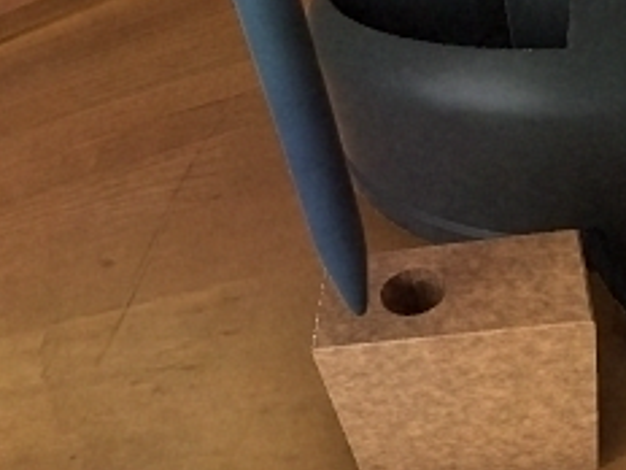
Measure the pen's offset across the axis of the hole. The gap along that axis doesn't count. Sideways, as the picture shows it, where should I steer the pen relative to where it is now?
Further right
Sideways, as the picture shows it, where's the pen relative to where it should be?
Too far left
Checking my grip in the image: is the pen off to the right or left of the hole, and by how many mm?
Left, 10.0 mm
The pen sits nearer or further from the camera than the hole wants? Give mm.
Nearer, 4.7 mm.
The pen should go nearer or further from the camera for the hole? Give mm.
Further, 4.7 mm.
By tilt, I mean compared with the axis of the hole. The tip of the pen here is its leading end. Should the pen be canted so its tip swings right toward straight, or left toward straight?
Right
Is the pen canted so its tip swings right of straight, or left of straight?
Left
